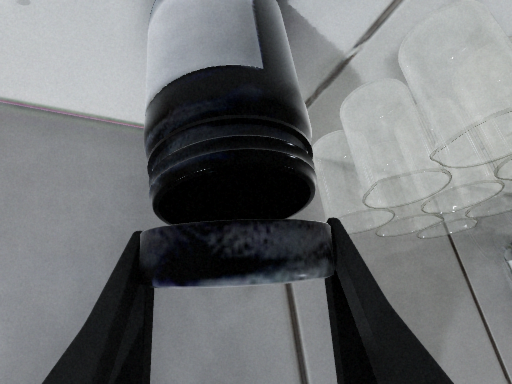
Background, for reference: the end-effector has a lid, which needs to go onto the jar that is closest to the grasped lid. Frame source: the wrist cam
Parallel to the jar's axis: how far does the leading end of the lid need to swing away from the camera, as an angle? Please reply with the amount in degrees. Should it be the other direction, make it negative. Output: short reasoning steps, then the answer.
Leading end at (237, 231)
10 mm back along its center line: (238, 259)
If it were straight, that would be at (239, 258)
The difference has a component of 1.7 px away from the camera
At about 0.72 px/mm, that's 1.7 / 0.72 = 2.4 mm
Its tail end leans asin(2.4 / 10) = 14° that way, so its leading end points toward the camera
Answer: 14
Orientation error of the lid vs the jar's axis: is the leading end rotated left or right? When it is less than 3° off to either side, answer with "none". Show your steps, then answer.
Leading end at (237, 231)
10 mm back along its center line: (238, 259)
If it were straight, that would be at (239, 258)
The difference has a component of 2.1 px left
At about 2.89 px/mm, that's 2.1 / 2.89 = 0.7 mm
Its tail end leans asin(0.7 / 10) = 4° that way, so its leading end points right
Answer: right
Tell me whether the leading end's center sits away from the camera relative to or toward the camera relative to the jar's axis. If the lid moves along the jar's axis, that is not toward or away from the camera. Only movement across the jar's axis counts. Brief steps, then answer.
Leading end at (237, 231), jar at (236, 206)
Gap along the axis ≈ 8.0 mm
Pushed straight on, it lands at (234, 210)
Its miss has a component of 4.0 px away from the camera
Scale that way ≈ 1.09 px/mm
Offset = 4.0 / 1.09 = 3.7 mm
Answer: away
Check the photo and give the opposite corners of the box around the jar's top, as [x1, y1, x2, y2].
[152, 164, 316, 233]
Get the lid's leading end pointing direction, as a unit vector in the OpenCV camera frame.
[-0.05, -0.98, 0.21]
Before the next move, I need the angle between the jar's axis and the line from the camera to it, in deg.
66
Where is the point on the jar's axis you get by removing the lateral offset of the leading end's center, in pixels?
(238, 227)
